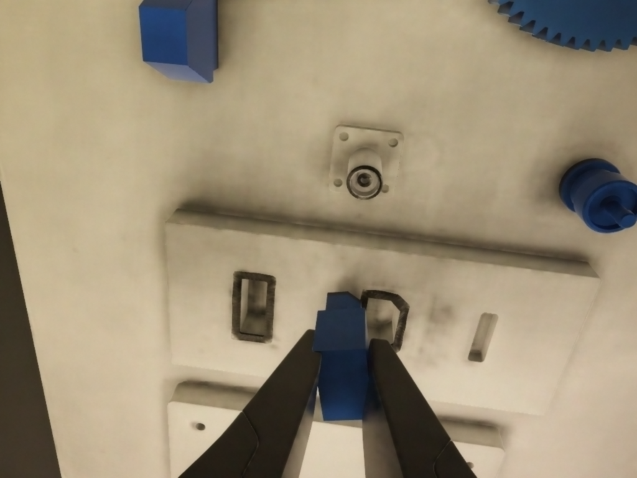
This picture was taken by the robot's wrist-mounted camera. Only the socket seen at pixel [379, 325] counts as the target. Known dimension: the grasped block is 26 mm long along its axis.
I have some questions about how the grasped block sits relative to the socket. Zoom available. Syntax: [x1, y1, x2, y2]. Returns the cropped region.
[200, 200, 400, 400]
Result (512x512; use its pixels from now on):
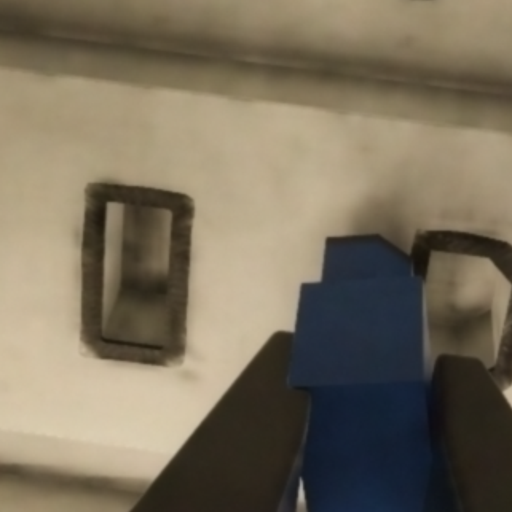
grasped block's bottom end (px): x=375, y=302
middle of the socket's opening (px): x=460, y=322
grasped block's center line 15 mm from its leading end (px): x=371, y=393
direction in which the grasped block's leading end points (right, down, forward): [0.08, -0.45, 0.89]
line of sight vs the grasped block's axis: 36 degrees
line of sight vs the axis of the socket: 37 degrees
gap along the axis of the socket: 3 mm
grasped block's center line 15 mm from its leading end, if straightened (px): x=369, y=394
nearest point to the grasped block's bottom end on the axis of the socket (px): x=460, y=341
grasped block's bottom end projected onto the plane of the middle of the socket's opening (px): x=376, y=284
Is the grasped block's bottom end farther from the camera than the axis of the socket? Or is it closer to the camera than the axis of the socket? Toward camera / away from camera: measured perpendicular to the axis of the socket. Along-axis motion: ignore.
closer
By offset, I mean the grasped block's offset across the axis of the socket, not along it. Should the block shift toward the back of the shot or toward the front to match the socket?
Toward the back
